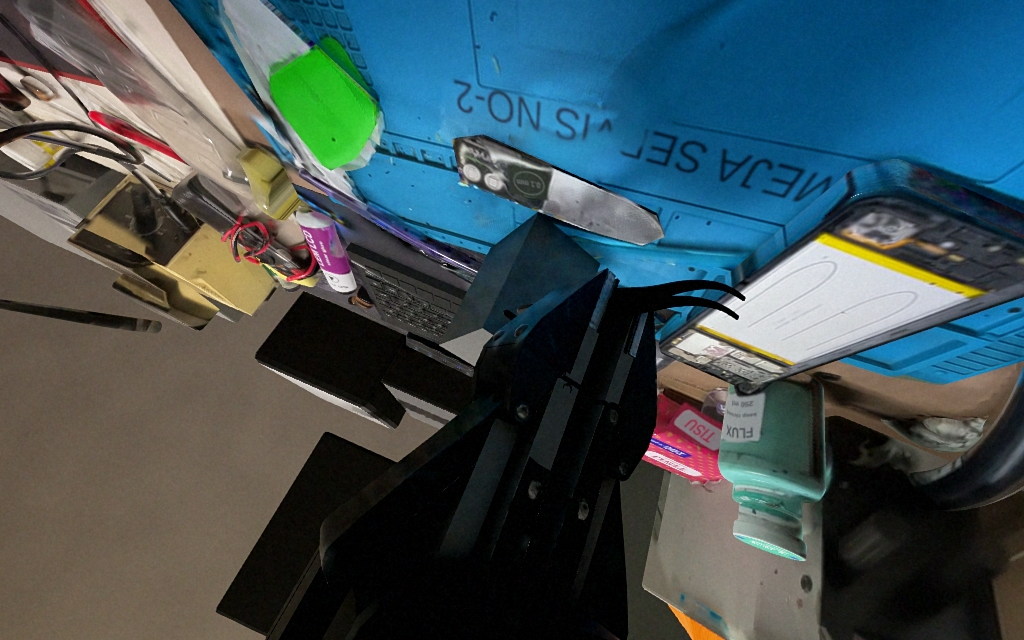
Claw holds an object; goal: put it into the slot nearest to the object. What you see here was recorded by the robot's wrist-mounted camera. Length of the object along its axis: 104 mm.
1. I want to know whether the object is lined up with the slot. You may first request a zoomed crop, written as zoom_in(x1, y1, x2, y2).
zoom_in(470, 270, 570, 370)
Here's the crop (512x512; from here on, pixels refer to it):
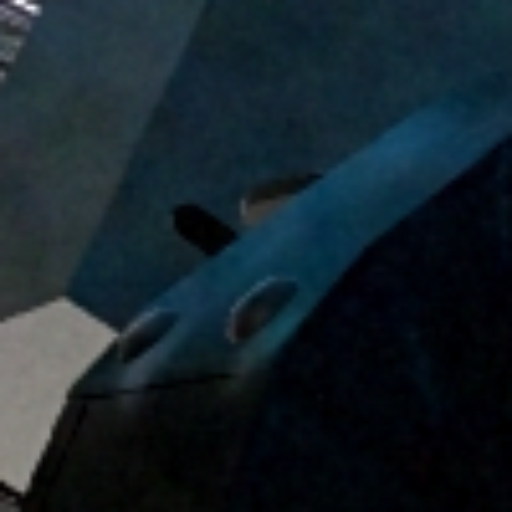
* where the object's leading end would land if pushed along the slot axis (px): (205, 244)
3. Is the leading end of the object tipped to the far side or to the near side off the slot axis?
far side
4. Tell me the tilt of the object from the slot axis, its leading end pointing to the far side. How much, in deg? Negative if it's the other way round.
8.4
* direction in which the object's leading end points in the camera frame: [-0.44, 0.03, 0.90]
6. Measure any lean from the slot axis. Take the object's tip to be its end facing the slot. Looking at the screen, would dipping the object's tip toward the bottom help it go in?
Yes
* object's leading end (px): (262, 222)
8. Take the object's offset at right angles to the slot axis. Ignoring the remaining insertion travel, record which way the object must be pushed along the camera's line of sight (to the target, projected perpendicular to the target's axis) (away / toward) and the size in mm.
Away, 1.7 mm
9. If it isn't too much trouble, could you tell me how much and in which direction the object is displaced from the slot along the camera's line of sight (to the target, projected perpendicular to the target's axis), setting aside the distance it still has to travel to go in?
1.7 mm toward the camera
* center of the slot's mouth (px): (219, 241)
